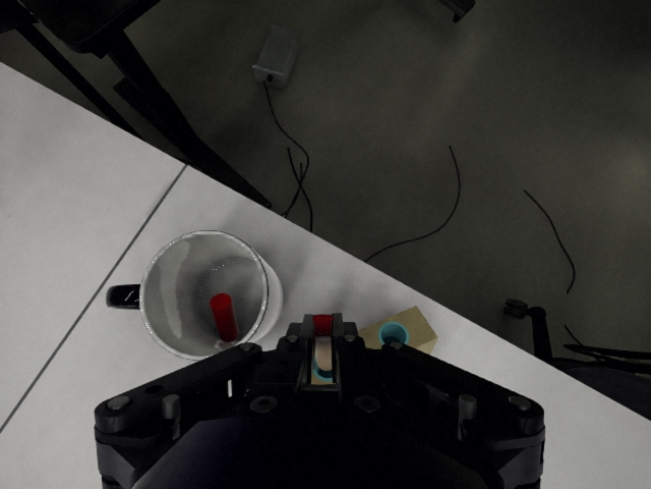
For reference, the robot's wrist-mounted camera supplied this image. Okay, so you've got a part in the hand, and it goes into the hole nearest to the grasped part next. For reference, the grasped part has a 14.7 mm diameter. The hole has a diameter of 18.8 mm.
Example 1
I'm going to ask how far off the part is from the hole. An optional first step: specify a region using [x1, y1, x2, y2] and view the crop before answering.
[270, 300, 380, 410]
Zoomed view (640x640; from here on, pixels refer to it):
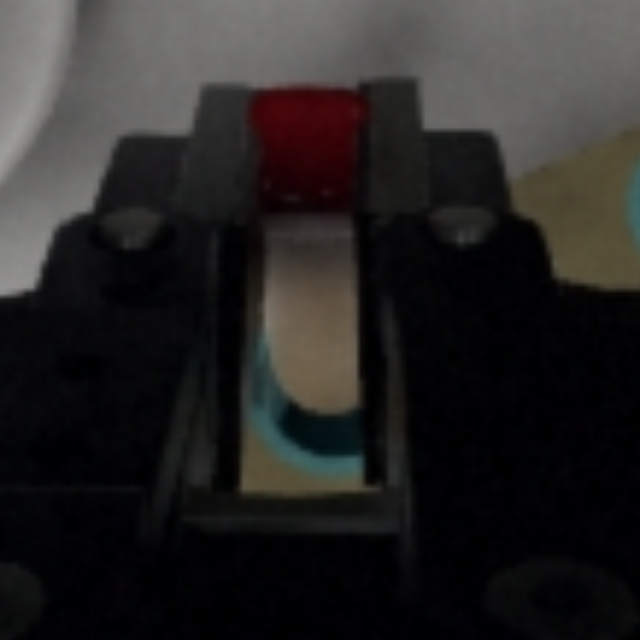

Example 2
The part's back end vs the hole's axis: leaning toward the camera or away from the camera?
Toward

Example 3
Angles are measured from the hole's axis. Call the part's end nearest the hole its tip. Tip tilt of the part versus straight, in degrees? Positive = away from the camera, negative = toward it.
+9°

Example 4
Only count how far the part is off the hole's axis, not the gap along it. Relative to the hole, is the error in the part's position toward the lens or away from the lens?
Away from the lens

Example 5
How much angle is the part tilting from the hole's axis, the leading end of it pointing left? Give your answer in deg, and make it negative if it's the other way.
1

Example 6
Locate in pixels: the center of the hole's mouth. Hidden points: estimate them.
(336, 380)

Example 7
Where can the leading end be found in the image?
(329, 350)

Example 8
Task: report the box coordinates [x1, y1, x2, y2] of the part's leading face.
[270, 289, 389, 413]

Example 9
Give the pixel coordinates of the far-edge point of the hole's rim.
(326, 308)

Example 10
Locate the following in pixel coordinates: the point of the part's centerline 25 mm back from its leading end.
(324, 303)

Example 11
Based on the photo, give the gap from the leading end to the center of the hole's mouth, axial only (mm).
5.6

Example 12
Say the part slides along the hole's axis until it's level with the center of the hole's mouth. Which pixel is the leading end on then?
(332, 367)
